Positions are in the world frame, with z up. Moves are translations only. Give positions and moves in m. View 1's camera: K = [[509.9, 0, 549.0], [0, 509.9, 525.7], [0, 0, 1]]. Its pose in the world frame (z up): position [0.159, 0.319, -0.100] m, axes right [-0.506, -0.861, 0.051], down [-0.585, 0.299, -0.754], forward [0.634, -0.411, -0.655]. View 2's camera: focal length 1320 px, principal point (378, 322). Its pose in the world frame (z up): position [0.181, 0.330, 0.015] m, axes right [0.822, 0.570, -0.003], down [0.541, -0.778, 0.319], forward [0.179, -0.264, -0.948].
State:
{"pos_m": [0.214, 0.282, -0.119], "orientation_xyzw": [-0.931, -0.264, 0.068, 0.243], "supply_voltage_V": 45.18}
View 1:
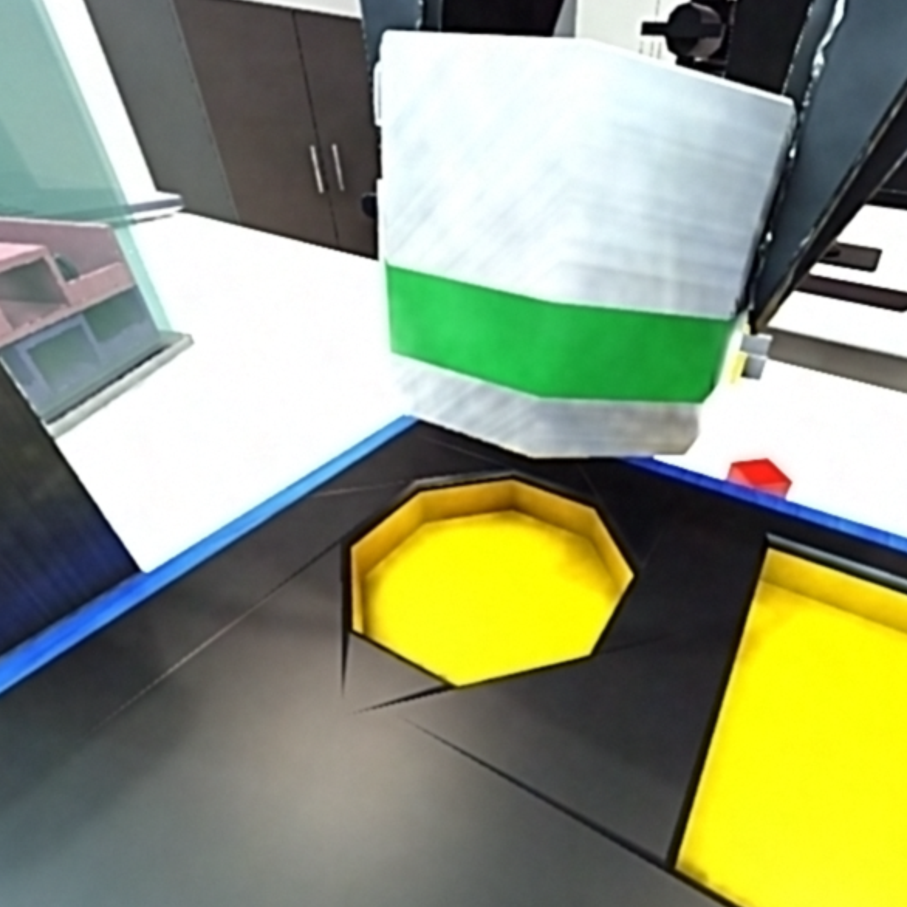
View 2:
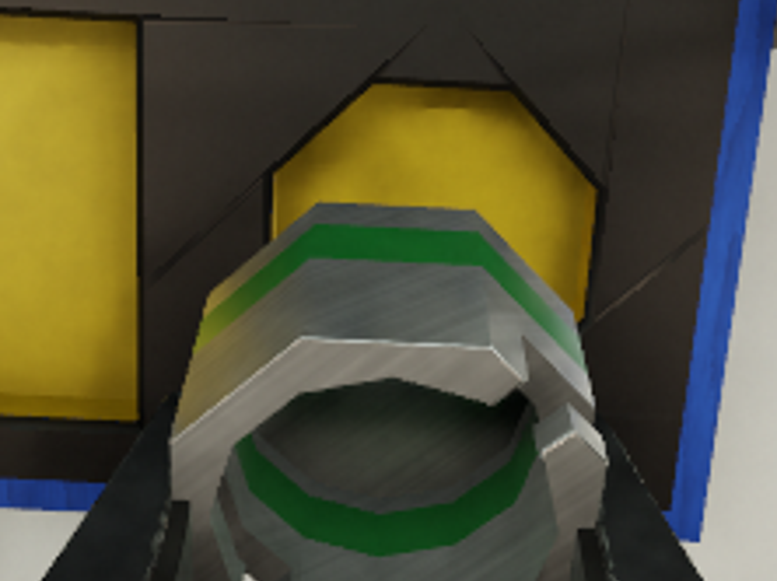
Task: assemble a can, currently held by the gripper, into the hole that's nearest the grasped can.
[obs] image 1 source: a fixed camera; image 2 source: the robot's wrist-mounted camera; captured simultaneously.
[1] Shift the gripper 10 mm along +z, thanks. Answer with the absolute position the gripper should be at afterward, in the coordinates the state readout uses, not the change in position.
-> [0.214, 0.282, -0.109]

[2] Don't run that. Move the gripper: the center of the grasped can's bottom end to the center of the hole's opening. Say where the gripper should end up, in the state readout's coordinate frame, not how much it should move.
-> [0.215, 0.291, -0.146]
